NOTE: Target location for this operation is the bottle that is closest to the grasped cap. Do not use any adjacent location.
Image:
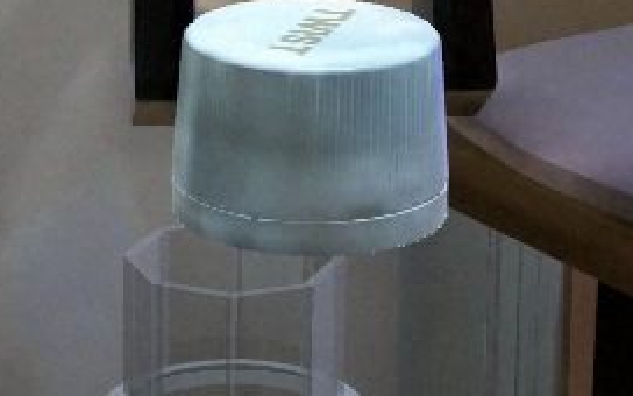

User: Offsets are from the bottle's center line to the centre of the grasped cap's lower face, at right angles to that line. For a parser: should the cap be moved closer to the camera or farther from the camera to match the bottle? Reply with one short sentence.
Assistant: It should be moved farther from the camera.
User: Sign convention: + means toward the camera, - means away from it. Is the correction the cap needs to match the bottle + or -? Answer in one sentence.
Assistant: The correction is -.
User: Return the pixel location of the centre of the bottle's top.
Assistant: (235, 256)
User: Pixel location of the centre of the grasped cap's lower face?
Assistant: (309, 207)
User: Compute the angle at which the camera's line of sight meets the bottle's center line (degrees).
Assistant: 69°
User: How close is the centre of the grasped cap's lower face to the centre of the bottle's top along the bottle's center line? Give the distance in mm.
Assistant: 9.9 mm
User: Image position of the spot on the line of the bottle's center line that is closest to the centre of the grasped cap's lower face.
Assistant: (236, 178)
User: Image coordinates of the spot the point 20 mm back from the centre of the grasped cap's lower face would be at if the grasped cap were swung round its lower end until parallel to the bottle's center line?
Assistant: (312, 43)
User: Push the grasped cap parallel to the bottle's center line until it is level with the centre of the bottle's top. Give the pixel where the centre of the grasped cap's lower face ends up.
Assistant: (308, 287)
